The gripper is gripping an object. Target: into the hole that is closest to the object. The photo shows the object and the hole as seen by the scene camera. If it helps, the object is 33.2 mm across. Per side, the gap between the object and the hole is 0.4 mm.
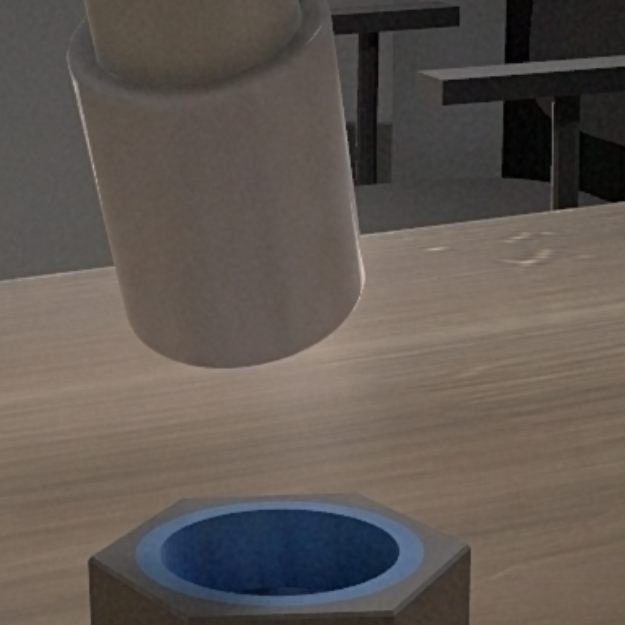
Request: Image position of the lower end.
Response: (245, 297)

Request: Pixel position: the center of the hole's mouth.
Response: (279, 550)

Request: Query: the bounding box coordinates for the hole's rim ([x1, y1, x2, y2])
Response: [159, 509, 399, 595]

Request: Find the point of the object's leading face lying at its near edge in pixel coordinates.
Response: (252, 371)

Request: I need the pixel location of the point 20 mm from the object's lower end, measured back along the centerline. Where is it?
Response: (223, 176)

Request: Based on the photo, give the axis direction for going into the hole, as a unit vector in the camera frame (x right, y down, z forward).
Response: [0.04, 0.94, 0.35]

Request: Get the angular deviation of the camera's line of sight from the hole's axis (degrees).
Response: 69 degrees

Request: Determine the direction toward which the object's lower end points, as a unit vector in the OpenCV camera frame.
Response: [0.19, 0.72, 0.66]

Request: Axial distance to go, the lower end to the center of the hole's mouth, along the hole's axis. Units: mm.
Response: 36.2 mm

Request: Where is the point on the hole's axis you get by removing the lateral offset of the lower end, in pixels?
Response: (276, 302)

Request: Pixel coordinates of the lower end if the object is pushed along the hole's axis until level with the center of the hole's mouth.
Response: (249, 541)

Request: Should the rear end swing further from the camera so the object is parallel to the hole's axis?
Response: Yes

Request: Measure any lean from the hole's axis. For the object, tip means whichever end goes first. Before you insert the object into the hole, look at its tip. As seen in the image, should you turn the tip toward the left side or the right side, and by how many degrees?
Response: The left side, 7 degrees

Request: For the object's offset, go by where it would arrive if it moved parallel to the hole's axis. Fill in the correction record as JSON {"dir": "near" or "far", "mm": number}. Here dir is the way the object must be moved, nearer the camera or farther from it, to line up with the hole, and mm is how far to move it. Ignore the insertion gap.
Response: {"dir": "near", "mm": 3.6}

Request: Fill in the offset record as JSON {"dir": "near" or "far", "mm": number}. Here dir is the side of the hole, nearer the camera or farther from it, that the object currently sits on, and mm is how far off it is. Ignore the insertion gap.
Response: {"dir": "far", "mm": 3.6}
